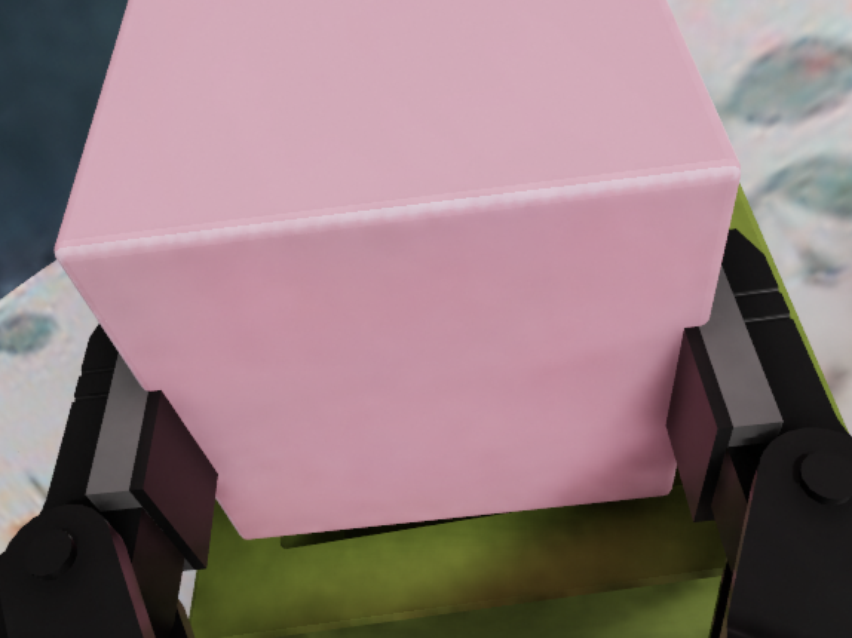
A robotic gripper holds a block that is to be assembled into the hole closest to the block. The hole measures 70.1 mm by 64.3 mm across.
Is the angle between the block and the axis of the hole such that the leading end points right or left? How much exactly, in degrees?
left, 8 deg
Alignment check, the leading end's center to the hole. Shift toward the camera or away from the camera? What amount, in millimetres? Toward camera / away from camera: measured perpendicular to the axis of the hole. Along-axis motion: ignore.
away, 2.9 mm
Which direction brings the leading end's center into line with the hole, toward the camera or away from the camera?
away
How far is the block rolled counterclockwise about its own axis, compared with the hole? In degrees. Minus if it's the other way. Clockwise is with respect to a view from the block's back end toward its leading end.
1
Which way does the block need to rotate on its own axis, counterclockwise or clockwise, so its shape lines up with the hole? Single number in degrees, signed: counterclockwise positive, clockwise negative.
-1
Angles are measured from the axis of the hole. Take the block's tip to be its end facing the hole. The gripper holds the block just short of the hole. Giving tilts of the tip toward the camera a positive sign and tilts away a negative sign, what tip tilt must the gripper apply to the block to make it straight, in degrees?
+6°
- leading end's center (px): [437, 357]
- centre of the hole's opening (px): [462, 362]
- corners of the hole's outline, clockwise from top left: [304, 280], [616, 205], [693, 482], [279, 550]
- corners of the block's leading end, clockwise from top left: [264, 253], [595, 208], [673, 498], [241, 543]
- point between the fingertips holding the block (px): [418, 278]
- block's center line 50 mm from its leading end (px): [394, 150]
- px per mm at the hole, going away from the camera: 4.1
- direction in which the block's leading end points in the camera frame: [0.15, 0.63, 0.76]
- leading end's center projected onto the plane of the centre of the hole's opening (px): [450, 382]
